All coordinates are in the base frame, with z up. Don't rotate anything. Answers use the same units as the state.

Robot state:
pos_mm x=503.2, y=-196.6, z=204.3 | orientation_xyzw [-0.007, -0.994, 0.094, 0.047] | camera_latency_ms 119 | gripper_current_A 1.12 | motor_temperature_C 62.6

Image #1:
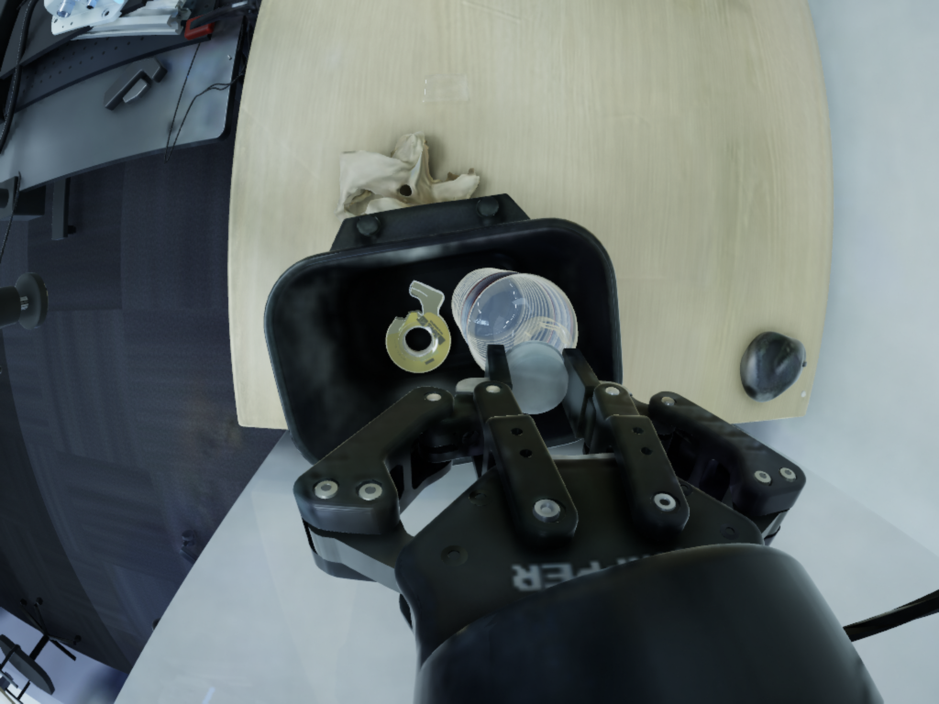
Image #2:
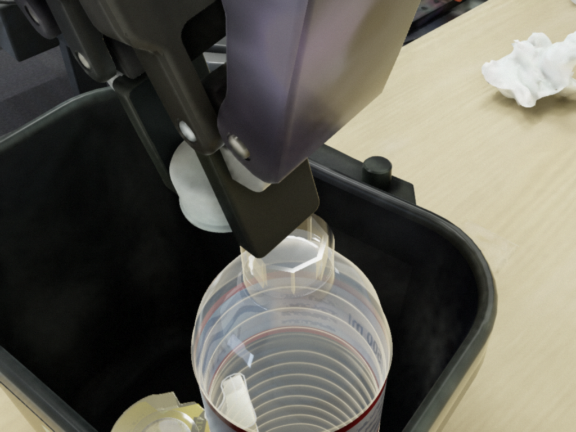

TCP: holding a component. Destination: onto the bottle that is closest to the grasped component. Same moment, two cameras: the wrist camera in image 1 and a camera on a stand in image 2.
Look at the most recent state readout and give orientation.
[-0.007, -0.994, 0.094, 0.047]
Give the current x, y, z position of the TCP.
x=503.2, y=-196.6, z=204.3
